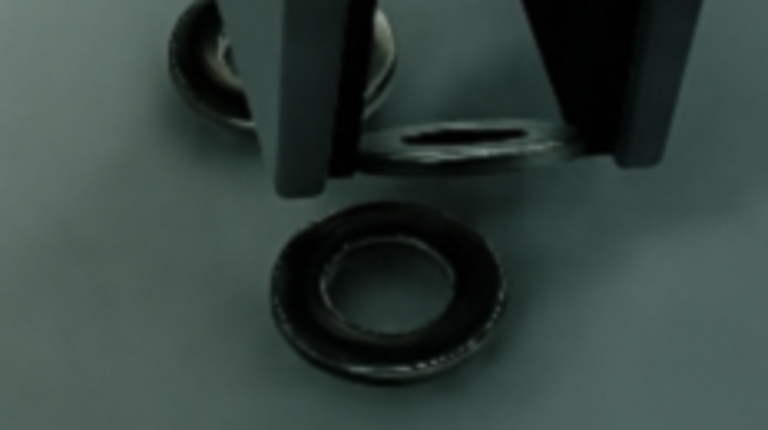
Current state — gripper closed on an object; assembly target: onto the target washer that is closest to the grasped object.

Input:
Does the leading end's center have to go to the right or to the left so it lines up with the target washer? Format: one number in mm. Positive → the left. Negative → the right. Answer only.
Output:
6.0

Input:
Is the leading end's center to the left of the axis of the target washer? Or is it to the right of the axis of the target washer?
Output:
right

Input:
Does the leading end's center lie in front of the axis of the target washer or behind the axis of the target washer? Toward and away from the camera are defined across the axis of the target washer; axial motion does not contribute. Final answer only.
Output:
behind

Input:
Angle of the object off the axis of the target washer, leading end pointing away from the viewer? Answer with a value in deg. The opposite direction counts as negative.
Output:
-38

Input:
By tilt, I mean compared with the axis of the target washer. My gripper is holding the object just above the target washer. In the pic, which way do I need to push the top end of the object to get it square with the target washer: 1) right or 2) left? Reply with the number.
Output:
1

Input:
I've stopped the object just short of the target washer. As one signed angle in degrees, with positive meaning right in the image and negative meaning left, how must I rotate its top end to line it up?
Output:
5°
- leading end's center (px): (465, 160)
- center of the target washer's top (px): (389, 284)
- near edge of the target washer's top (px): (386, 373)
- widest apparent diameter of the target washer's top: 239 px
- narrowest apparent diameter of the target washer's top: 174 px
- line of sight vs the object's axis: 82°
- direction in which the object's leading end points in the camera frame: [0.07, 0.99, 0.14]
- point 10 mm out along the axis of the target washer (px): (390, 200)
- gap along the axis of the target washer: 9.2 mm
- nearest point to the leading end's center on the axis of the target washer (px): (390, 207)
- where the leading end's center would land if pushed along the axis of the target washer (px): (462, 236)
